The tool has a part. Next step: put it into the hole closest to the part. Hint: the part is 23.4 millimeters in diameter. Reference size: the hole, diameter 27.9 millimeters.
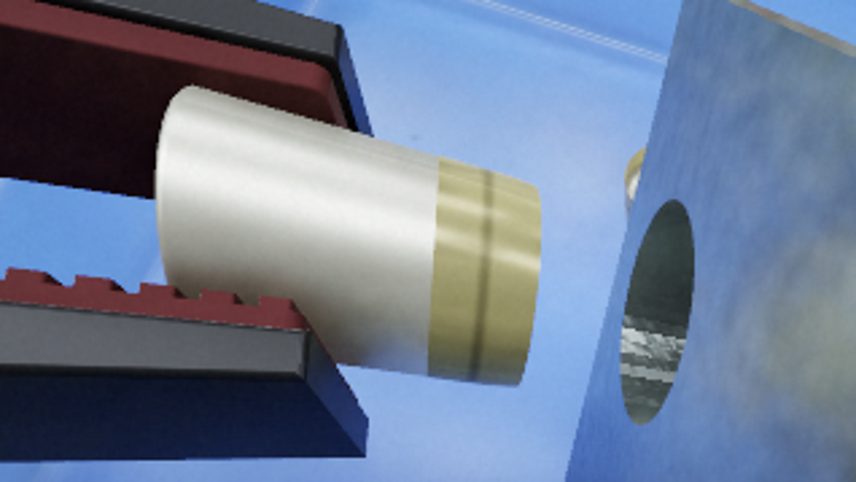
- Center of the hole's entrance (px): [651, 317]
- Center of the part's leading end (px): [523, 290]
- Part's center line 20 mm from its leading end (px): [324, 249]
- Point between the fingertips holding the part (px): [317, 257]
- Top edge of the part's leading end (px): [534, 184]
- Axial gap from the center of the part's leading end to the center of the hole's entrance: 16 mm
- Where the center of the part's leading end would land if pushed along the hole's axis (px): [647, 316]
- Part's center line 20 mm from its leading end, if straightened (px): [325, 248]
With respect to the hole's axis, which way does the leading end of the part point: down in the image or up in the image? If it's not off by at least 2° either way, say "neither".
neither
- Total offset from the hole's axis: 2 mm
